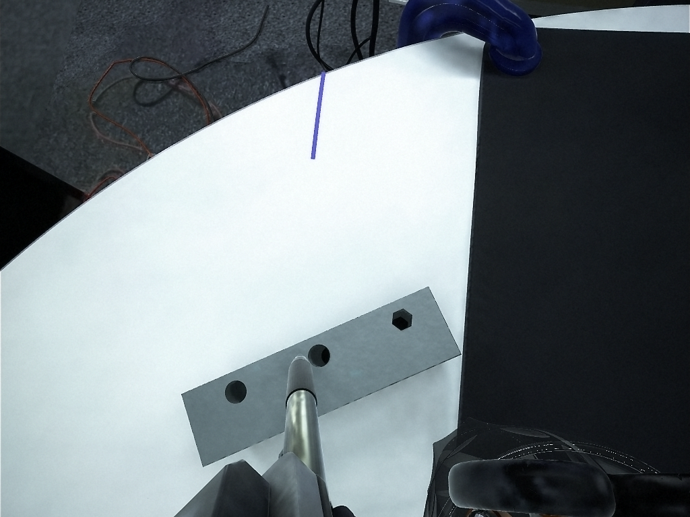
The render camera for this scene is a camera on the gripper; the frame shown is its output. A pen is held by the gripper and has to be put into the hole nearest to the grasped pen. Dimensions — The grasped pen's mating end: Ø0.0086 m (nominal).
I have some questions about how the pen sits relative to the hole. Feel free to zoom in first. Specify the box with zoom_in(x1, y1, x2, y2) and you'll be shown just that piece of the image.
zoom_in(260, 300, 360, 400)
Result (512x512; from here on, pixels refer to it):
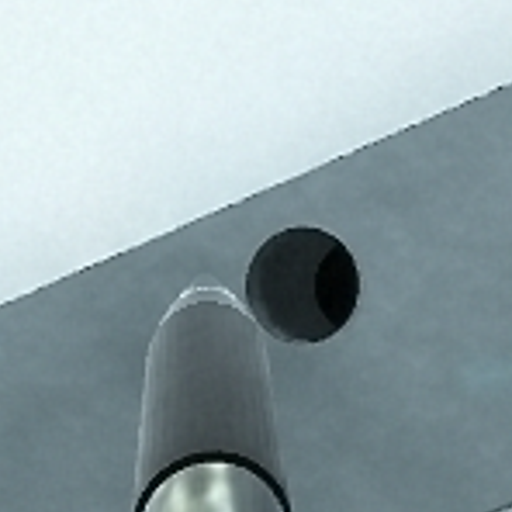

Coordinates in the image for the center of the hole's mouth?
[302, 285]

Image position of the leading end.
[204, 286]

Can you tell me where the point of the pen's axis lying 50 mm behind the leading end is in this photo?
[209, 444]

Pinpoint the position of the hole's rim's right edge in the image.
[359, 285]

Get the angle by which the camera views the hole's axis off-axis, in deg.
9°

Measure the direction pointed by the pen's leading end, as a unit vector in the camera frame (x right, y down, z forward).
[-0.11, 0.04, 0.99]

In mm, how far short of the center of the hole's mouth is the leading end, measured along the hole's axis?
Unclear when looking along the axis: probably 0 to 13 mm. A side view would help.

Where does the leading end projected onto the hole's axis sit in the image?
[289, 285]

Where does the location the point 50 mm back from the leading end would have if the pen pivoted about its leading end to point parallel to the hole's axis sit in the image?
[39, 285]

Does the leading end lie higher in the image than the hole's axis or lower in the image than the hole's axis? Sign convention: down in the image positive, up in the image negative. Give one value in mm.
0.1

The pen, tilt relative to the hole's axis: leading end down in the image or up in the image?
Up

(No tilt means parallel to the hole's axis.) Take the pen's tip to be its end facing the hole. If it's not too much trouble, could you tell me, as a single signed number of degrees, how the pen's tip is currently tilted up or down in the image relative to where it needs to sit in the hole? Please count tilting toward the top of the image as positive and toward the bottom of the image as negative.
+11°

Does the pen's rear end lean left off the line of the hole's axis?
No
